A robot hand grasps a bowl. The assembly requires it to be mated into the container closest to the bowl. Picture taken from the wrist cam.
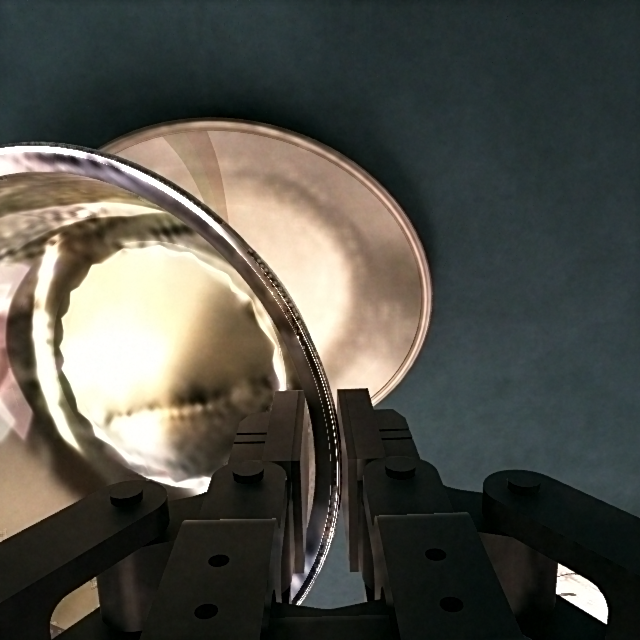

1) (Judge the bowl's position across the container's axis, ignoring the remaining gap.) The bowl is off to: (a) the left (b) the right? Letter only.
a

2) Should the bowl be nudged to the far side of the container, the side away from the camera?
Yes

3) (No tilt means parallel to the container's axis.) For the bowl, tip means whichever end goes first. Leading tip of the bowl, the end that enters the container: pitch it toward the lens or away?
Toward the lens

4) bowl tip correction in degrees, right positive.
-21
